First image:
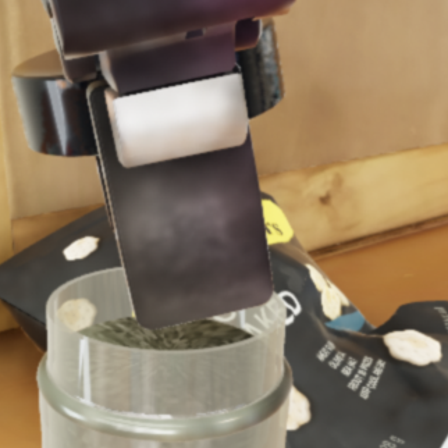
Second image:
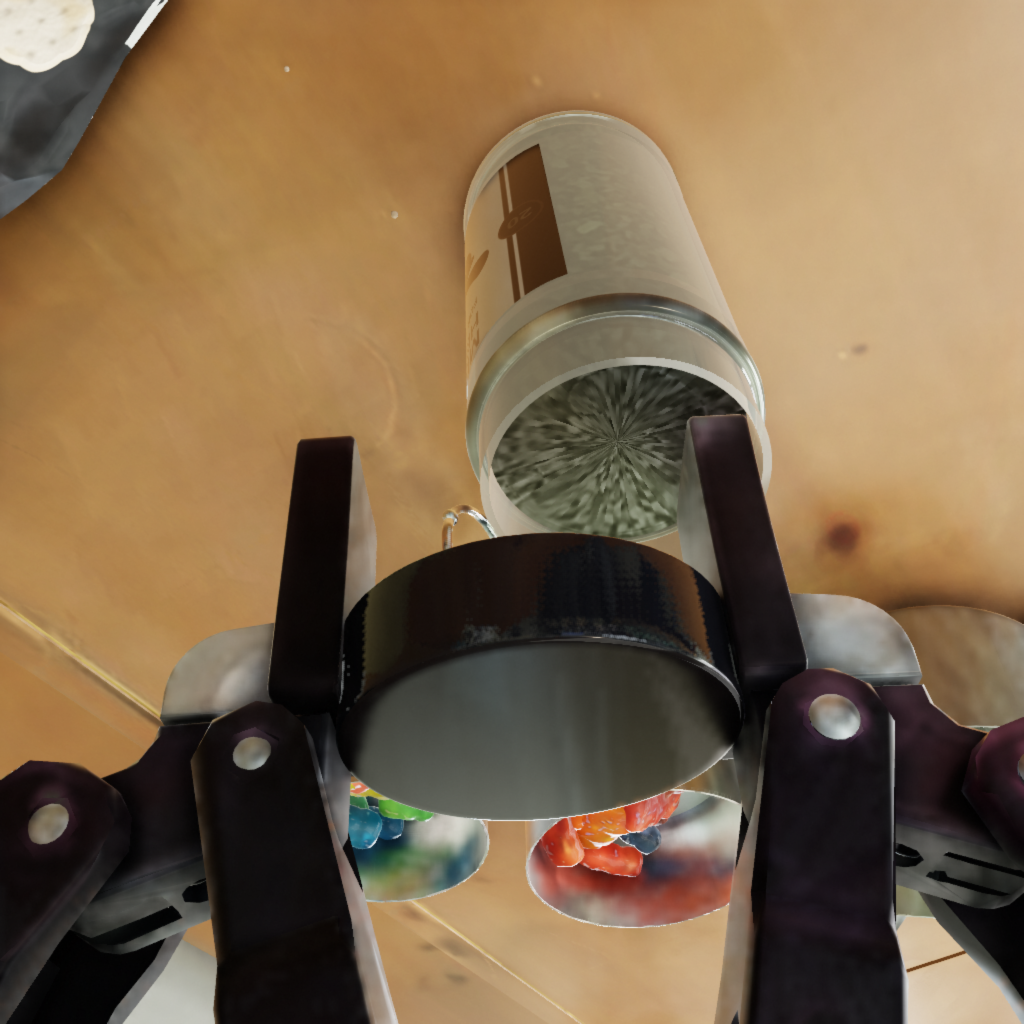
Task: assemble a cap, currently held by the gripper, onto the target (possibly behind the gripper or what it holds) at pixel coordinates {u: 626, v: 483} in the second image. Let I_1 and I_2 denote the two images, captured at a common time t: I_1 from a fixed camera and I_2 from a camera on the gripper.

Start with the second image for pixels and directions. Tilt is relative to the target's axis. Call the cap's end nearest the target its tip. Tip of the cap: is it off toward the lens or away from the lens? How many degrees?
Toward the lens, 12.6°
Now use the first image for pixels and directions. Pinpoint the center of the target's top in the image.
[166, 303]
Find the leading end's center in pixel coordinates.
[155, 115]
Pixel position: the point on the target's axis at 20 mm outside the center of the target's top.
[169, 187]
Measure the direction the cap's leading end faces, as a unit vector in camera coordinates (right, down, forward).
[0.19, 0.90, 0.40]
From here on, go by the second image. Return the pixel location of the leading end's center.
[533, 646]
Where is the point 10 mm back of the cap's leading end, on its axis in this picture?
[540, 724]
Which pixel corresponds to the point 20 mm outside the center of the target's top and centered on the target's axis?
[646, 583]
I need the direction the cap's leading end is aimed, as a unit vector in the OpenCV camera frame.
[-0.06, -0.79, 0.61]
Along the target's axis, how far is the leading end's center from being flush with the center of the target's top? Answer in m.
0.0289 m
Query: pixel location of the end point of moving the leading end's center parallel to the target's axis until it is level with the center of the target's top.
[522, 492]
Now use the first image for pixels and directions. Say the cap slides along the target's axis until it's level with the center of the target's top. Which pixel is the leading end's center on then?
[153, 274]
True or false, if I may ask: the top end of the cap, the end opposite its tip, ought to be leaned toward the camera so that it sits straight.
False
